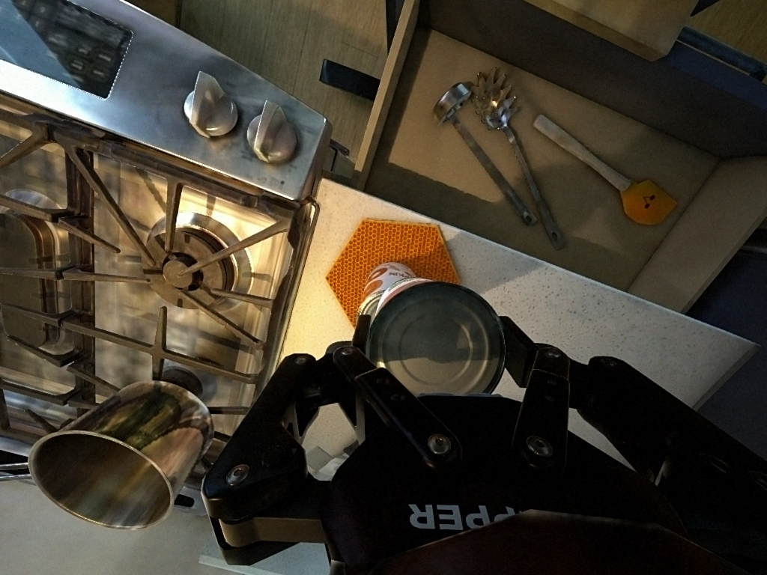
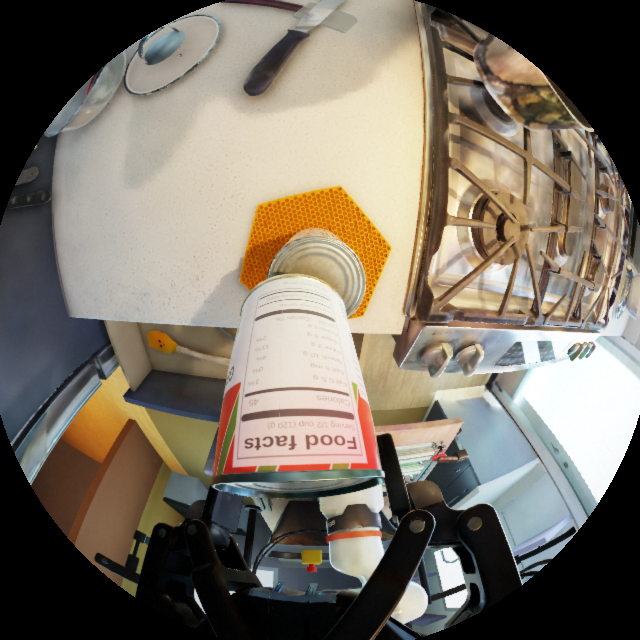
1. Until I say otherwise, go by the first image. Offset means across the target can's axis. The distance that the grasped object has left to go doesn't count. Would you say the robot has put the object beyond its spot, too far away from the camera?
No

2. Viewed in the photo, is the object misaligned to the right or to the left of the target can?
Right

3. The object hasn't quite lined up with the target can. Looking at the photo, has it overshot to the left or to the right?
It has overshot to the right.

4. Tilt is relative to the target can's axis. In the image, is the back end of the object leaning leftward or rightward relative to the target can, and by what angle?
Rightward, 2°

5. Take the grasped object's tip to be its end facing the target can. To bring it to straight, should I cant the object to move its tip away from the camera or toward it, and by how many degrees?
Tip toward the camera, 16°
